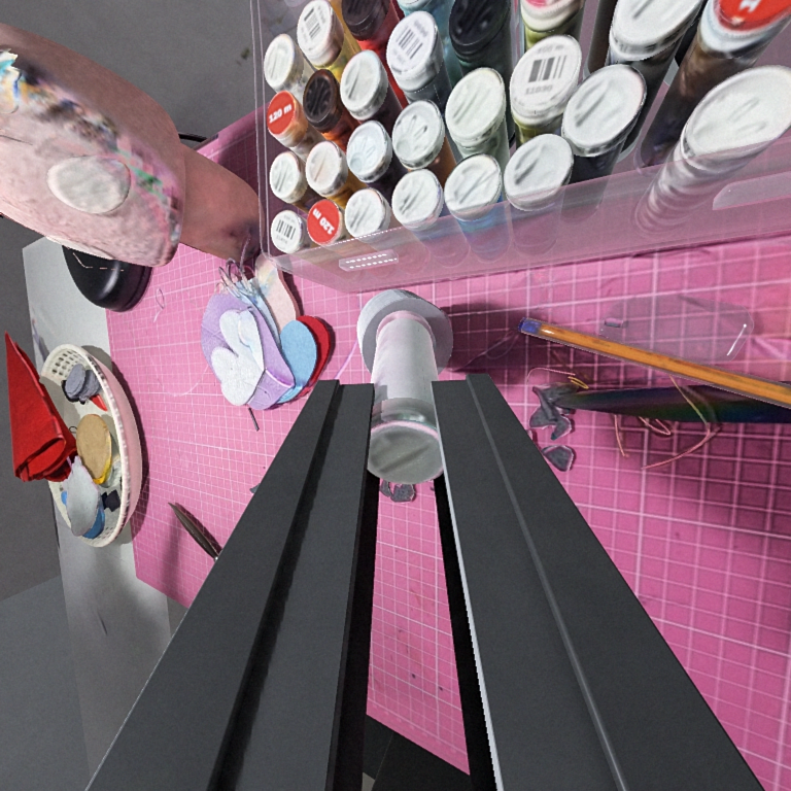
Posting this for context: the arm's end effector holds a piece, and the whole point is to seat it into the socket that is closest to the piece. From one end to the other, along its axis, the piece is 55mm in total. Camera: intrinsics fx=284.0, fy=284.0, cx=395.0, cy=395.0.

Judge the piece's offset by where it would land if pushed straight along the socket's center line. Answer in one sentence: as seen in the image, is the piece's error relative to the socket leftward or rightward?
Its error is leftward.
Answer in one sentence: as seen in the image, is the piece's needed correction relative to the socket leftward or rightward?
Its needed correction is rightward.
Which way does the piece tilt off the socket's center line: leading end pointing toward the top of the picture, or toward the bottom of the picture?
Up
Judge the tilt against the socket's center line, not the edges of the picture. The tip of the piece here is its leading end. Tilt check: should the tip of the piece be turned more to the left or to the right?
left
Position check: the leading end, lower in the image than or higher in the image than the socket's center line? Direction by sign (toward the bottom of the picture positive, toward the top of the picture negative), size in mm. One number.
-5.5
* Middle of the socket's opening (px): (408, 347)
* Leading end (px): (404, 336)
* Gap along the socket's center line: 4.5 mm
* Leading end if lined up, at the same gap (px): (411, 351)
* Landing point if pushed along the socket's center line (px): (402, 333)
